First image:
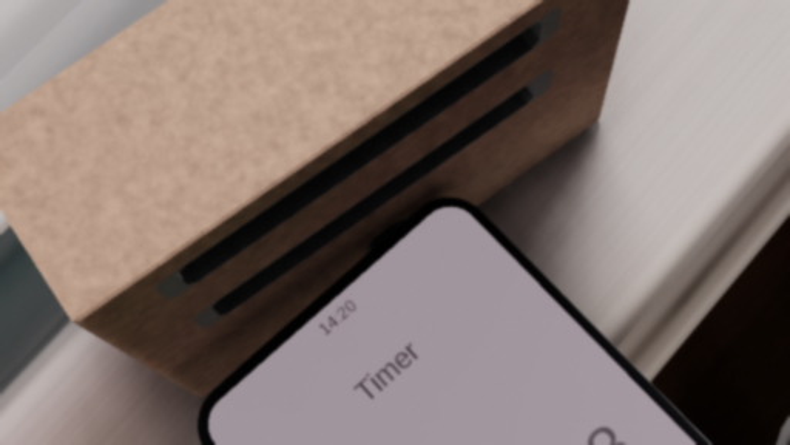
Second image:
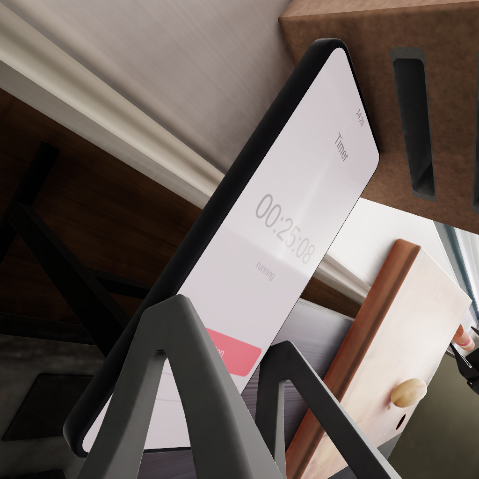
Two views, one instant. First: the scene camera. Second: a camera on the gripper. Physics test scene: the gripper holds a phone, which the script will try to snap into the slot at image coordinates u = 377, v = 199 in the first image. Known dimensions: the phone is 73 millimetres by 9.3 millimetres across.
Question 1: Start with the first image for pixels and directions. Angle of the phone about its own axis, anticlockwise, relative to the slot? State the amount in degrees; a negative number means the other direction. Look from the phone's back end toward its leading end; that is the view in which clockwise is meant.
-2.0

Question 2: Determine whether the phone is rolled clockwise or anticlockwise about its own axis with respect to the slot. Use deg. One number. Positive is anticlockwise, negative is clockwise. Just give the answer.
-2.0

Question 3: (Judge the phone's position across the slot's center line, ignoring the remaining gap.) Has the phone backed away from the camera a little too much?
Yes

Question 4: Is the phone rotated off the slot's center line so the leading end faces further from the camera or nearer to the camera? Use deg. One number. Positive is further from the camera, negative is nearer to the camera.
0.9

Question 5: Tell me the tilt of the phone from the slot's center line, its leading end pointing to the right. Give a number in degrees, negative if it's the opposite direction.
-7.0
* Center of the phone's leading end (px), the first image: (319, 300)
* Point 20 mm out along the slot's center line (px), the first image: (439, 281)
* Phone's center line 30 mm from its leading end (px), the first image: (418, 409)
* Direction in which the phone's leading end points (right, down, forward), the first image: [-0.67, -0.70, 0.26]
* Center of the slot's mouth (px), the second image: (417, 138)
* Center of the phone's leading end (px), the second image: (357, 103)
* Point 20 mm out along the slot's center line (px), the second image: (391, 174)
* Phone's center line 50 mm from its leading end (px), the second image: (294, 205)
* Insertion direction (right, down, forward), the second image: [0.61, -0.78, 0.18]
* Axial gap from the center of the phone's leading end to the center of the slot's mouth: 5 mm
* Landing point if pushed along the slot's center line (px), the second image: (363, 95)
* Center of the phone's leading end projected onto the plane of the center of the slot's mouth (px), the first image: (306, 282)
